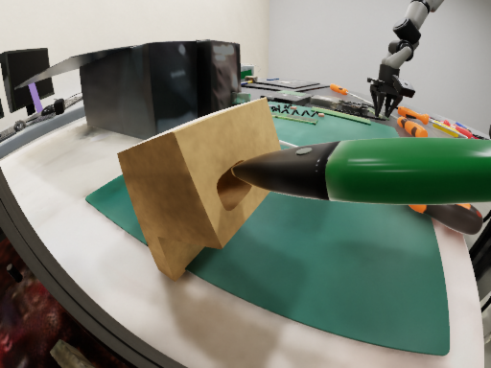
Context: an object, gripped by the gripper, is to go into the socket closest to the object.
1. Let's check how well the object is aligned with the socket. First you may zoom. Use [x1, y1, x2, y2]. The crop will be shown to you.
[120, 0, 420, 300]
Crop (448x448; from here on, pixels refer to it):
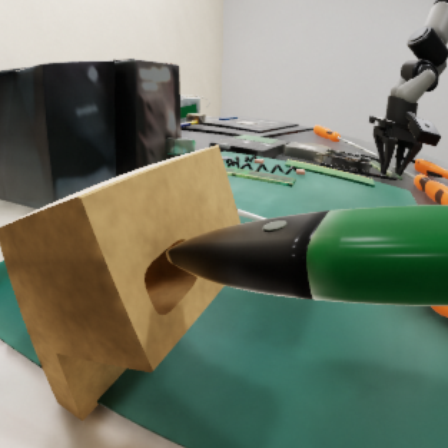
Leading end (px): (170, 255)
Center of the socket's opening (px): (174, 275)
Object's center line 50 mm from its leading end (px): (391, 250)
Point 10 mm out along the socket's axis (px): (208, 273)
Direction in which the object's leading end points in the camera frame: [-0.76, -0.02, 0.65]
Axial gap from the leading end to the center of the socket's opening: 1.1 mm
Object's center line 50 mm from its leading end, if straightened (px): (391, 234)
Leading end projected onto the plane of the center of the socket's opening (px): (166, 255)
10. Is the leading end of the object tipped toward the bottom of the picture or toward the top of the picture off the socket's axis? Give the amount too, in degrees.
Up, 3°
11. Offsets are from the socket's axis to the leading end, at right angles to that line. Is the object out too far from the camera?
No
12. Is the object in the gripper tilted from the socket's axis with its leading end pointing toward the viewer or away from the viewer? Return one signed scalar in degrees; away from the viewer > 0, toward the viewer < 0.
+7
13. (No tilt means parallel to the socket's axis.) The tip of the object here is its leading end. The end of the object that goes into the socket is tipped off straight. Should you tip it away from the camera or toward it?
toward
